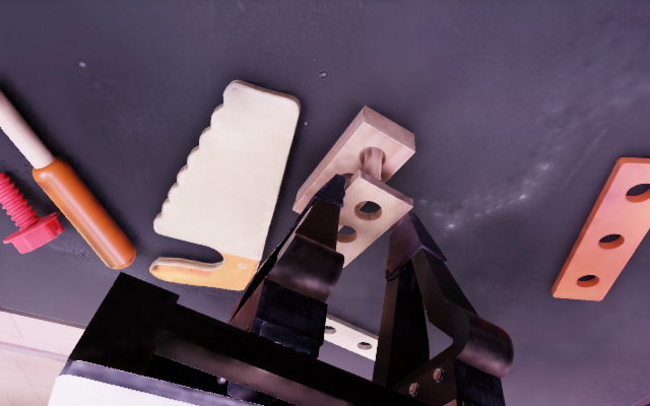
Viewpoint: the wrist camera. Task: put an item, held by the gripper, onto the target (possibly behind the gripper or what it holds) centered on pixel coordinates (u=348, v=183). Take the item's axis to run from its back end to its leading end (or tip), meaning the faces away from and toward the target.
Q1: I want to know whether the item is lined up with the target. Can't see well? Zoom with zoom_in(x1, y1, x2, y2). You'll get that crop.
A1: zoom_in(210, 30, 500, 320)
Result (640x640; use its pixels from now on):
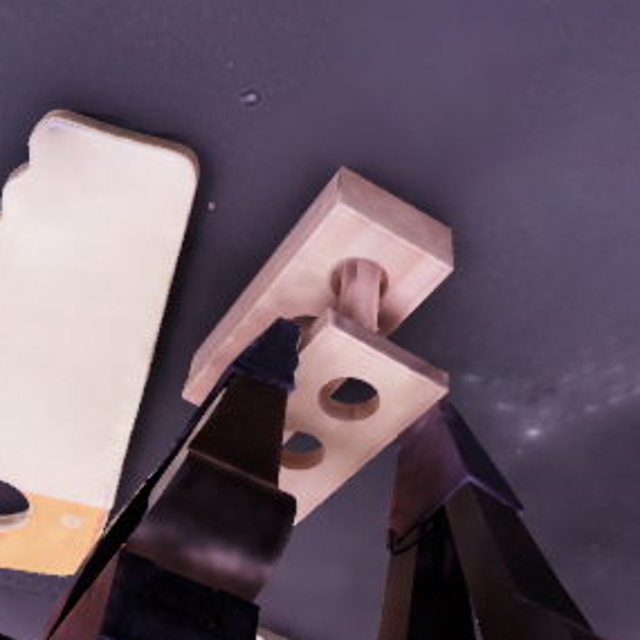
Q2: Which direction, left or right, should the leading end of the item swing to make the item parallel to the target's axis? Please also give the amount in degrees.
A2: left, 0.3°
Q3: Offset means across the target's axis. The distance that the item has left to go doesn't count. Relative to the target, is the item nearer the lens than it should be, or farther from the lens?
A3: Farther
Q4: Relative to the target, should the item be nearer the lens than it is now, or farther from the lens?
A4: Nearer
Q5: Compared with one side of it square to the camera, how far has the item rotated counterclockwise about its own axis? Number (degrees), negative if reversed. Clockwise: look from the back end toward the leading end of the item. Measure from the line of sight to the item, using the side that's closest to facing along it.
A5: -27.7
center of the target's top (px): (306, 338)
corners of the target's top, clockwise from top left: (339, 199), (456, 269), (281, 448), (179, 397)
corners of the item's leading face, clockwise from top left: (329, 306), (448, 373), (267, 534), (165, 485)
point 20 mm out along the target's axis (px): (298, 399)
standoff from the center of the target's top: 22 mm
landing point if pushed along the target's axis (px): (303, 367)
